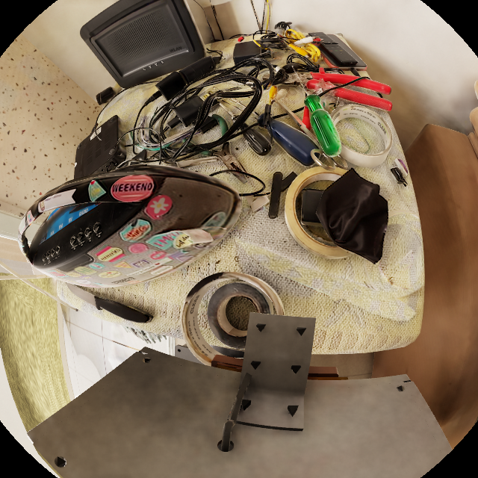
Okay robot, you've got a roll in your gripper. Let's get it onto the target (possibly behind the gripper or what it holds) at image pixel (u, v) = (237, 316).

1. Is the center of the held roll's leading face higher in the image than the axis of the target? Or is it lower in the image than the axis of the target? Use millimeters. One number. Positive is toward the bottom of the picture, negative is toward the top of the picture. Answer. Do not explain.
0.8
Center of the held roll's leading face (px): (236, 318)
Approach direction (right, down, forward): [0.22, 0.19, 0.96]
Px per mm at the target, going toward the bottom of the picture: 0.9
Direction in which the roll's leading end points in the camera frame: [0.21, 0.24, 0.95]

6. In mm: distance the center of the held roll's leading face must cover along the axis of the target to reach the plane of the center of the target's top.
Hard to tell at this size: roughly 0 to 17 mm. A closer look would settle it.
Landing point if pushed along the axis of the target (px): (238, 317)
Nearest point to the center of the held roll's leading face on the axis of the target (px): (236, 317)
